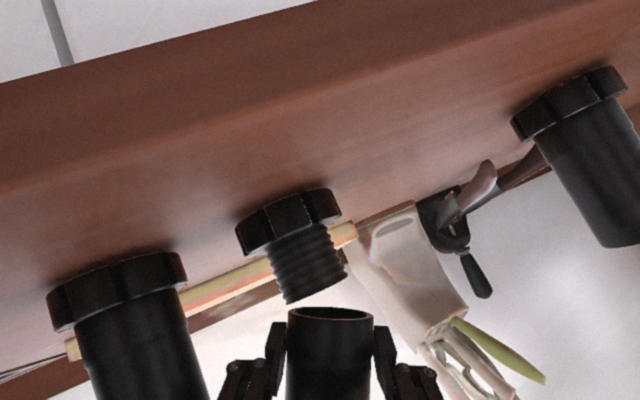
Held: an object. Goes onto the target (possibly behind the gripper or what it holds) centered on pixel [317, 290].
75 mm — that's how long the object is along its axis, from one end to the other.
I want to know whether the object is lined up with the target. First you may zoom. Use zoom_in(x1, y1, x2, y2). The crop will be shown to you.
zoom_in(230, 180, 450, 400)
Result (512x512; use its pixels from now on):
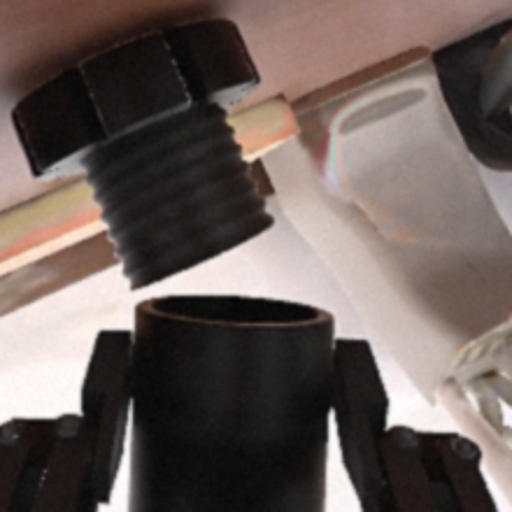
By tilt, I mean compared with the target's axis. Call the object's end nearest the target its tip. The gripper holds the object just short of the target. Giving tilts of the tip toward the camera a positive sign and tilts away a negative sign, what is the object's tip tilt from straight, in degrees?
+2°
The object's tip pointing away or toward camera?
toward
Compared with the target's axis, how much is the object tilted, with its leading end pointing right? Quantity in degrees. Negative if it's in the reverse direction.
26
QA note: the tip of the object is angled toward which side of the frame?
Right
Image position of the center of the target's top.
(203, 257)
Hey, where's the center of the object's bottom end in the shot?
(234, 308)
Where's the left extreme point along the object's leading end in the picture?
(135, 303)
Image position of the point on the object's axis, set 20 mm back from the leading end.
(230, 405)
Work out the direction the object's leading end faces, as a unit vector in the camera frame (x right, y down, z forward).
[0.05, -0.98, 0.17]
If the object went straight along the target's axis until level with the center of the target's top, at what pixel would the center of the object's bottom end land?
(211, 253)
